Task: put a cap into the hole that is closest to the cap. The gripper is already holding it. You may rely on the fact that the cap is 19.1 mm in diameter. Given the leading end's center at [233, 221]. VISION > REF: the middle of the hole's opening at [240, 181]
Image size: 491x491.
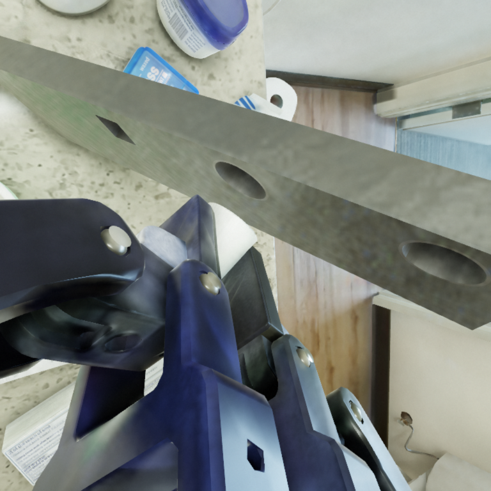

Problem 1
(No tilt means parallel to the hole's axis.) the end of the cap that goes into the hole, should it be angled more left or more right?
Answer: left

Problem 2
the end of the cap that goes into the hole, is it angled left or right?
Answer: right

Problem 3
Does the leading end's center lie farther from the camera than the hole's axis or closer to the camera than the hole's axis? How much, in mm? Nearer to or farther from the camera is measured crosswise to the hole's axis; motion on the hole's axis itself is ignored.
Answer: 5.9 mm closer

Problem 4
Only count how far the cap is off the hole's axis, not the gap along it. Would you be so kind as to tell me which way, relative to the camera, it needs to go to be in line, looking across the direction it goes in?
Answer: Away from the camera
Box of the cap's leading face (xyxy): [208, 201, 258, 239]
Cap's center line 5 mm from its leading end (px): [223, 233]
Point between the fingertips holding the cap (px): [205, 243]
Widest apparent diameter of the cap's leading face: 62 px
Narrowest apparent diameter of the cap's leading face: 13 px
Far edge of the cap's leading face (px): [229, 225]
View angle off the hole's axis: 71 deg
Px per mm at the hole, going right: 3.0
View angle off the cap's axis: 78 deg
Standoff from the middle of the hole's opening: 14.1 mm
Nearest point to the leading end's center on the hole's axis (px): [217, 215]
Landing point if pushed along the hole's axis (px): [256, 184]
